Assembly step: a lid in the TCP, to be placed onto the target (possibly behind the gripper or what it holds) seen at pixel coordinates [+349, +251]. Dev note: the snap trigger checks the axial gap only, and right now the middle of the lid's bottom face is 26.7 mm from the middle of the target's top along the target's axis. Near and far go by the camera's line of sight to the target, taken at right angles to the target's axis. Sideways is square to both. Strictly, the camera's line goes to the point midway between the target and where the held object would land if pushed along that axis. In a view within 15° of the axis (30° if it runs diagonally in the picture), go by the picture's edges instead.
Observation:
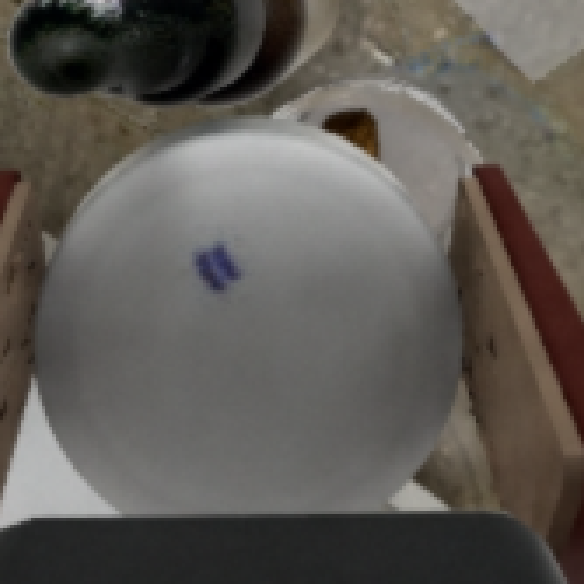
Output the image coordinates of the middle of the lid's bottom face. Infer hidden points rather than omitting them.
(248, 315)

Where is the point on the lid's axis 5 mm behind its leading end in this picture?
(249, 332)

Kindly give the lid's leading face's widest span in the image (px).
404 px

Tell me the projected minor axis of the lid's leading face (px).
393 px

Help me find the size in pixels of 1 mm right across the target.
6.3

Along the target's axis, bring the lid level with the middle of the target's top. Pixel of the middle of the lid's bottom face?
(283, 247)

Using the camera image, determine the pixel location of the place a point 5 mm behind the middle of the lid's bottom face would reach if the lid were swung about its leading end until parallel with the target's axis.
(240, 332)

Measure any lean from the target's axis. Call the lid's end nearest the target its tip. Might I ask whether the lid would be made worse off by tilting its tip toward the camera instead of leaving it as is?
No

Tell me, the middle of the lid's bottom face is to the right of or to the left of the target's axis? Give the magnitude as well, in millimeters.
Left, 10.2 mm

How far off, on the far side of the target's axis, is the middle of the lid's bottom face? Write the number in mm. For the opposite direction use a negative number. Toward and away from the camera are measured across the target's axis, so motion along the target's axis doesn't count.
4.0

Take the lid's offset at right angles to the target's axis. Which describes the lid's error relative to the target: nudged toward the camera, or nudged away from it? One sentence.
It's nudged away from the camera.

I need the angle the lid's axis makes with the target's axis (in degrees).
13°
